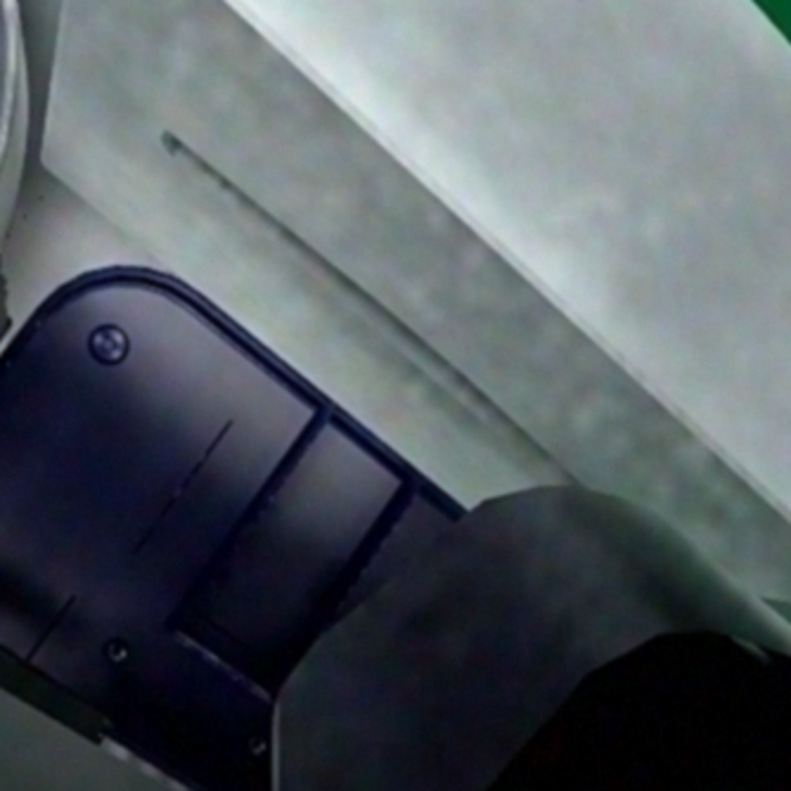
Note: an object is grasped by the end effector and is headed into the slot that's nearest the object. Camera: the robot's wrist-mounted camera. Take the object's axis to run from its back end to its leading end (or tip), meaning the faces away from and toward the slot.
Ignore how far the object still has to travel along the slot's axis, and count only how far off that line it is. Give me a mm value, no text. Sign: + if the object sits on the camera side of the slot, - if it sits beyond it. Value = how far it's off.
6.7
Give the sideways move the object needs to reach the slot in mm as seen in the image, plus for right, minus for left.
-2.0 mm
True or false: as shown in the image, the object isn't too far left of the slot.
True
